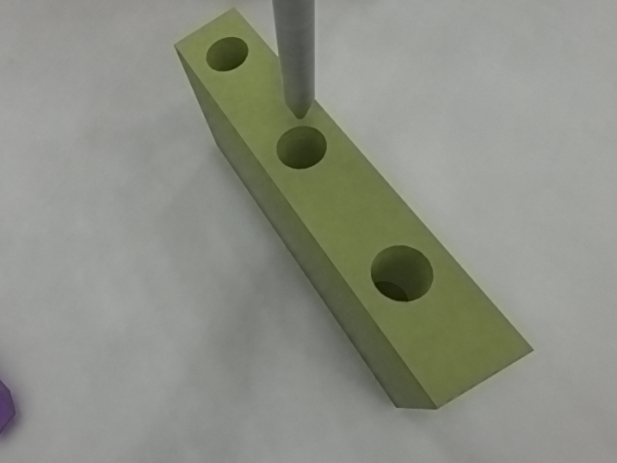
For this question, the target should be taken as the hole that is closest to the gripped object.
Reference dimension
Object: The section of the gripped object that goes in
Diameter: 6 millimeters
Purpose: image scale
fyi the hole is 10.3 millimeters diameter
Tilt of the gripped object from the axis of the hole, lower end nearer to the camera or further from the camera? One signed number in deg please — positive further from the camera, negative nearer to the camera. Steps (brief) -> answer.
If it were straight, the gripped object would be seen about 36° from end-on
It's seen about 31° from end-on
Its top leans 36 - 31 = 5° nearer to the camera, so its lower end points further from the camera
Answer: 5

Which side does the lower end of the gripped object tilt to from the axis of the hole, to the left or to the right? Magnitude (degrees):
1° left

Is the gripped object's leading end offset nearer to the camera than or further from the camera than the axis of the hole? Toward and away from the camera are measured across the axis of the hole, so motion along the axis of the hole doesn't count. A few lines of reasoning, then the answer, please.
Lower end at (300, 115), hole at (301, 147)
Gap along the axis ≈ 1.6 mm
Pushed straight in, it lands at (300, 119)
Its miss has a component of 27.1 px further from the camera
Scale that way ≈ 4.07 px/mm
Offset = 27.1 / 4.07 = 6.7 mm
Answer: Further

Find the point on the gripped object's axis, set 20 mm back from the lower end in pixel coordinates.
(296, 51)

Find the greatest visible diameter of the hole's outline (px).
51

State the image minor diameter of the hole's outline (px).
43

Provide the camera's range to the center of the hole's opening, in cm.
9.3 cm

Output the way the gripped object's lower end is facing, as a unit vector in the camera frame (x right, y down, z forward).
[0.21, 0.26, 0.94]

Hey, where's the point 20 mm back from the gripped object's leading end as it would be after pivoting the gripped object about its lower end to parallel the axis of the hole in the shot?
(293, 42)
